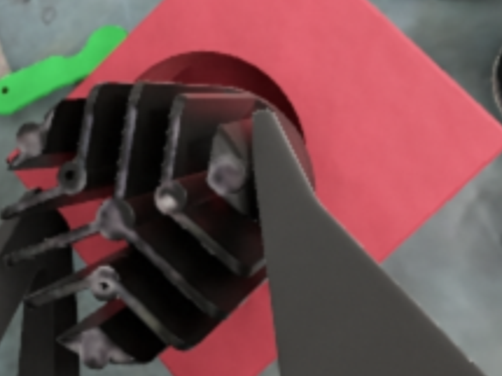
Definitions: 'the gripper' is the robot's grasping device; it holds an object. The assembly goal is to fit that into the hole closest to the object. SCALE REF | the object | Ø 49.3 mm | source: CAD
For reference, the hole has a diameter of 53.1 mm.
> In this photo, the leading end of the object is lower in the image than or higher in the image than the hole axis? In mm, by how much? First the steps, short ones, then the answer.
Leading end at (216, 183), hole at (203, 153)
Gap along the axis ≈ 1.7 mm
Pushed straight in, it lands at (218, 182)
Its miss has a component of 28.9 px down in the image
Scale that way ≈ 3.97 px/mm
Offset = 28.9 / 3.97 = 7.3 mm
Answer: lower, 7.3 mm
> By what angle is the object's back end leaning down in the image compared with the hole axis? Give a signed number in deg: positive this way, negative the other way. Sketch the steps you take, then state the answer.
Leading end at (216, 183)
50 mm back along its center line: (160, 203)
If it were straight, that would be at (163, 219)
The difference has a component of 15.9 px up in the image
At about 5.47 px/mm, that's 15.9 / 5.47 = 2.9 mm
Its back end leans asin(2.9 / 50) = 3° that way, so its leading end points down in the image
Answer: -3
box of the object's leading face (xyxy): [125, 86, 315, 286]
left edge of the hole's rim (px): (107, 150)
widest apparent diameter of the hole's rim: 211 px
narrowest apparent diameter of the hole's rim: 197 px
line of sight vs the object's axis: 13°
